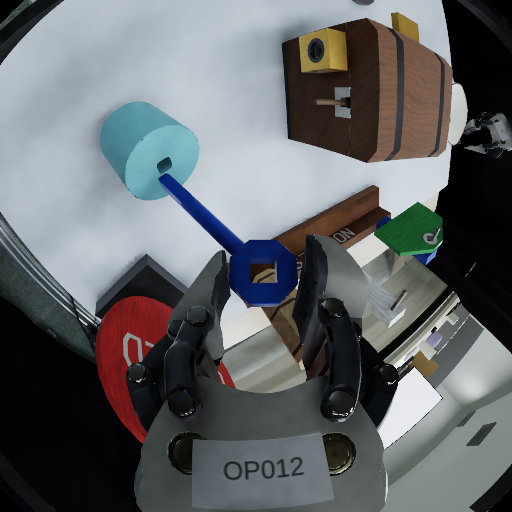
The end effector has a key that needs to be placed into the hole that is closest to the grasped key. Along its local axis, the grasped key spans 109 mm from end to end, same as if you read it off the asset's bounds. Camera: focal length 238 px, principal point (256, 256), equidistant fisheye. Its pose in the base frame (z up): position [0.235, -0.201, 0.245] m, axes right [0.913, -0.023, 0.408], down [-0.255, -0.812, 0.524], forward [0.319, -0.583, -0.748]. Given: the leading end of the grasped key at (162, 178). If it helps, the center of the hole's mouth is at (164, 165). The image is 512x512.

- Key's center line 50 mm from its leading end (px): (209, 222)
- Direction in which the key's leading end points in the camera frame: [-0.71, -0.65, 0.26]
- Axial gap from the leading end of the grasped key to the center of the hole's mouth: 8.5 mm
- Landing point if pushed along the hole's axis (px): (157, 172)
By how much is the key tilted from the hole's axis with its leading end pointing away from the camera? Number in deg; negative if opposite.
-1
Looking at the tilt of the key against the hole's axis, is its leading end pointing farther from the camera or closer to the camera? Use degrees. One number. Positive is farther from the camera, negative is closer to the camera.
-1
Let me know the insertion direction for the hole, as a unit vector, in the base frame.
[-0.37, 0.40, -0.84]
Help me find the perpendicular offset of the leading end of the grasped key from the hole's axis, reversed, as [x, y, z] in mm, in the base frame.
[6.0, 3.6, -0.9]
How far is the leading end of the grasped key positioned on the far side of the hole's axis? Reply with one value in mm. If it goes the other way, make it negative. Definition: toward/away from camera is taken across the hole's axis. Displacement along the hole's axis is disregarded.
-0.4
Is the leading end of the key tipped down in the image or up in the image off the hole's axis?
Down
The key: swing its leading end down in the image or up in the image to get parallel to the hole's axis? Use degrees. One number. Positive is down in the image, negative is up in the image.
-2
